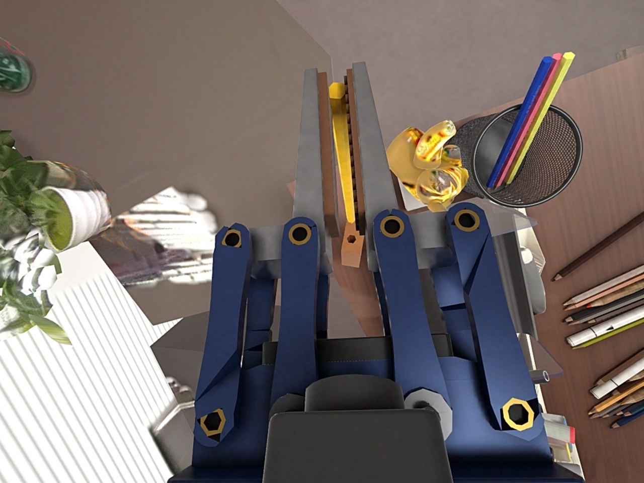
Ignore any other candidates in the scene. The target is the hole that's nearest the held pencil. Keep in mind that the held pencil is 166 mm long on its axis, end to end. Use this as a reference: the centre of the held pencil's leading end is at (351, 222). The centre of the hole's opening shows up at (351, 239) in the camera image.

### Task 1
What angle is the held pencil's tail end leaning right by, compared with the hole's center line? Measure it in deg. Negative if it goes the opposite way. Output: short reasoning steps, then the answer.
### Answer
Leading end at (351, 222)
50 mm back along its center line: (349, 202)
If it were straight, that would be at (353, 195)
The difference has a component of 3.1 px left
At about 1.43 px/mm, that's 3.1 / 1.43 = 2.2 mm
Its tail end leans asin(2.2 / 50) = 3° that way, so its leading end points right
=> -3
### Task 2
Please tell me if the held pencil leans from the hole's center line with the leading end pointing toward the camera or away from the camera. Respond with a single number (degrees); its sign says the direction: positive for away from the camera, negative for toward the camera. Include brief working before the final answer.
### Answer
Leading end at (351, 222)
50 mm back along its center line: (349, 202)
If it were straight, that would be at (353, 195)
The difference has a component of 7.0 px toward the camera
At about 1.28 px/mm, that's 7.0 / 1.28 = 5.5 mm
Its tail end leans asin(5.5 / 50) = 6° that way, so its leading end points away from the camera
=> +6
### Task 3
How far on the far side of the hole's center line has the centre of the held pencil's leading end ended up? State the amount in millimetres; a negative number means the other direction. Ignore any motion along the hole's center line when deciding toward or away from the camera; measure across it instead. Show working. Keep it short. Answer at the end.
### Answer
Leading end at (351, 222), hole at (351, 239)
Gap along the axis ≈ 49.4 mm
Pushed straight in, it lands at (351, 242)
Its miss has a component of 3.2 px toward the camera
Scale that way ≈ 0.95 px/mm
Offset = 3.2 / 0.95 = 3.4 mm
=> -3.4
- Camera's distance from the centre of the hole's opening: 32.7 cm
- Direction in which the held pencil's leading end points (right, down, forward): [0.12, 0.23, 0.97]
